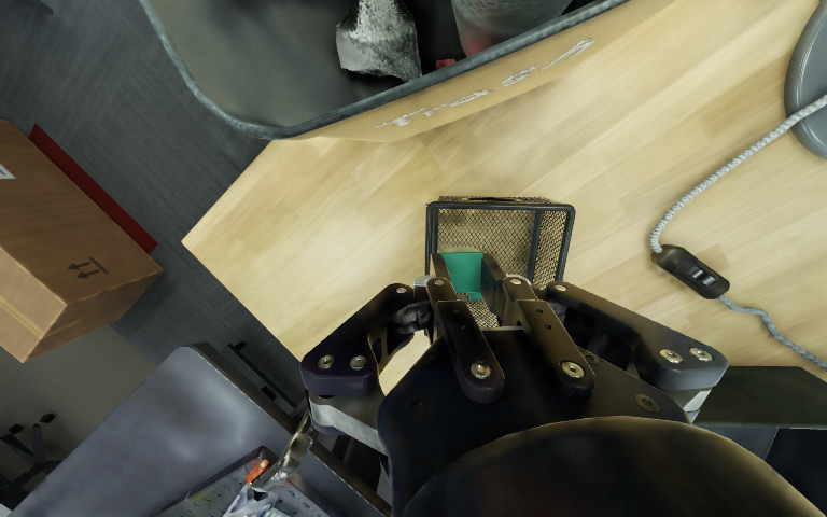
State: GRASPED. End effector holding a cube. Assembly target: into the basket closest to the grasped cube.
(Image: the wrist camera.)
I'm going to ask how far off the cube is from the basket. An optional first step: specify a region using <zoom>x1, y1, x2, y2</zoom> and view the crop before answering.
<zoom>310, 40, 670, 400</zoom>
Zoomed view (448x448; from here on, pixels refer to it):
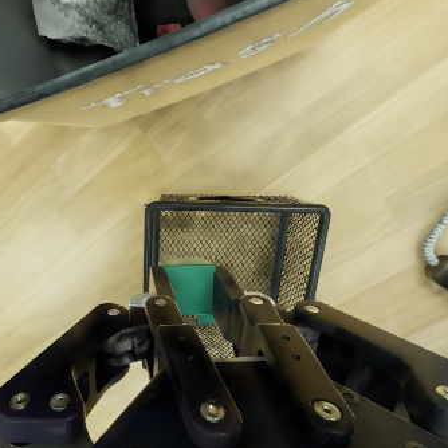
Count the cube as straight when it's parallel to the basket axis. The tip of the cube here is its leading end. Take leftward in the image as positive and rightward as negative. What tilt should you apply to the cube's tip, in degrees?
-11°
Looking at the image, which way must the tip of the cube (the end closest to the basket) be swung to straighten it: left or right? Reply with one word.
right
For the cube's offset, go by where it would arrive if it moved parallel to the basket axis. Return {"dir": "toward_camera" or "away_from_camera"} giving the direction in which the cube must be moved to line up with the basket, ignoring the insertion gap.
{"dir": "away_from_camera"}
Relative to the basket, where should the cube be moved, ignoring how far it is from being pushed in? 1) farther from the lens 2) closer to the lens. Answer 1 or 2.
1
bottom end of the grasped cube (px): (180, 280)
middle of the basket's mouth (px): (225, 298)
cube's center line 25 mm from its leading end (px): (189, 290)
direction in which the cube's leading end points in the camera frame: [-0.03, -0.18, 0.98]
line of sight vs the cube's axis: 16°
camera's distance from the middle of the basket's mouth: 20.8 cm
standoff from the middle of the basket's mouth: 11 mm
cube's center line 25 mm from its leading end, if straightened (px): (180, 297)
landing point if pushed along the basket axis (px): (179, 274)
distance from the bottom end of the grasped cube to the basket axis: 31 mm
